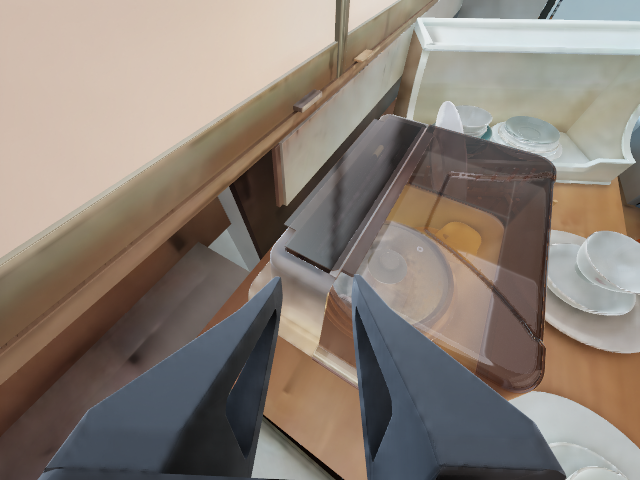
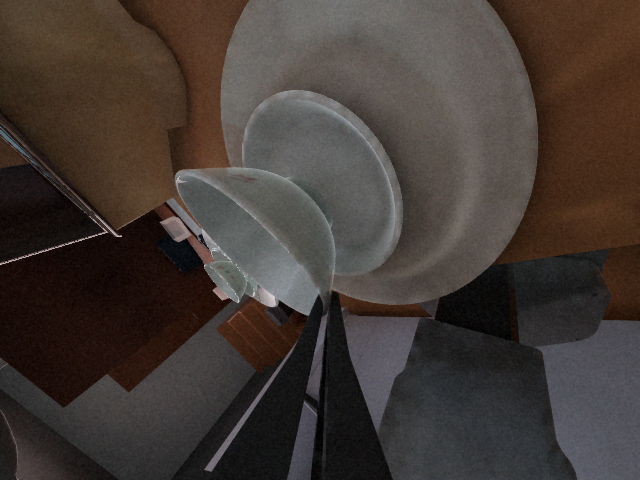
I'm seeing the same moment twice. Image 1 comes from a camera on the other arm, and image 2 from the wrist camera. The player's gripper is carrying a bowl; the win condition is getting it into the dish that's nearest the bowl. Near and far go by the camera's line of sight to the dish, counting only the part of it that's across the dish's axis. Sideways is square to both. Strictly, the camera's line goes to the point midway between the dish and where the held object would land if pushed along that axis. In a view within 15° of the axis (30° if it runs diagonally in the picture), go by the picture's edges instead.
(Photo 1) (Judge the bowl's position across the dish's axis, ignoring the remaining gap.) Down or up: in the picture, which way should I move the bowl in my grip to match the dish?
down
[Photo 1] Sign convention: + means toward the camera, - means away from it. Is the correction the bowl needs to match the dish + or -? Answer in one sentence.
The correction is +.
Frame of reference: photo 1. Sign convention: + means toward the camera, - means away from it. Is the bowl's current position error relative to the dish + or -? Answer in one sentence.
The error is -.
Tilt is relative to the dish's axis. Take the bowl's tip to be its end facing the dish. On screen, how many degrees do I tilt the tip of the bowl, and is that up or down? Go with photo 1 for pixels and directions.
7.0°, down
